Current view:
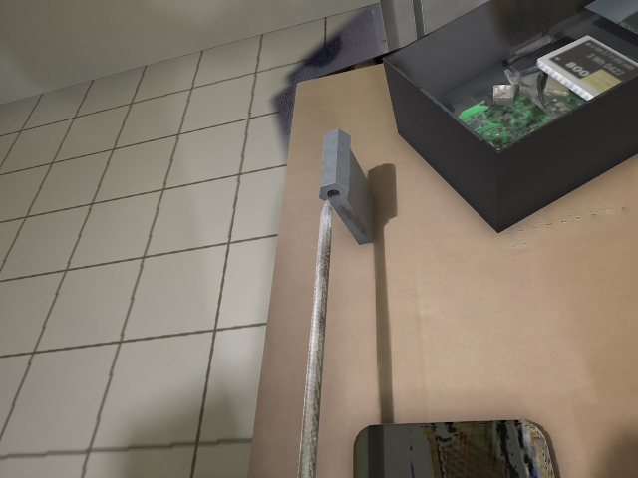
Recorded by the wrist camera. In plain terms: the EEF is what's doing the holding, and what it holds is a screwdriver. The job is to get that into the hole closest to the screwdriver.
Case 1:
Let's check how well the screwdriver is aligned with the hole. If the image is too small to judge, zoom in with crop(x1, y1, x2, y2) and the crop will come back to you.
crop(280, 150, 380, 250)
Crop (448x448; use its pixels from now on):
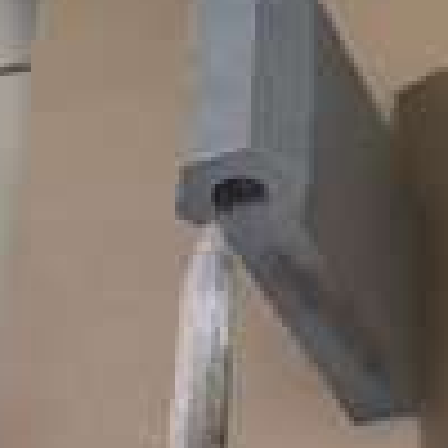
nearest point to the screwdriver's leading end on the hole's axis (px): (238, 228)
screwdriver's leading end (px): (214, 228)
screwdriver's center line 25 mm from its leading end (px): (200, 416)

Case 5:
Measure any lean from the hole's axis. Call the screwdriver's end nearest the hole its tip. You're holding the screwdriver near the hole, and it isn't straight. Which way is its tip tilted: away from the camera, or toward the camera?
away

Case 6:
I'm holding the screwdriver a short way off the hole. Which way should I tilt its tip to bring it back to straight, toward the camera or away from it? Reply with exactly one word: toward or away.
toward

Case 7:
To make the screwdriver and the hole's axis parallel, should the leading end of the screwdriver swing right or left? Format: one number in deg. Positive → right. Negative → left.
-0.2
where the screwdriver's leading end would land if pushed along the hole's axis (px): (216, 196)
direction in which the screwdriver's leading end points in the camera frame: [0.06, -0.77, 0.64]

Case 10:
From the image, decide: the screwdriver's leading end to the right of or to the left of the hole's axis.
left

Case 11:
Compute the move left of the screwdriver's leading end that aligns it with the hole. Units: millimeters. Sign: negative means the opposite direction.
-2.5
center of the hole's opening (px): (240, 196)

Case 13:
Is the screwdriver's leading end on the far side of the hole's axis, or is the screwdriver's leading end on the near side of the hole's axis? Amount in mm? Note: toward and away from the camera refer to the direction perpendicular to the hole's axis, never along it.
far side, 0.2 mm
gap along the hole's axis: 4.4 mm
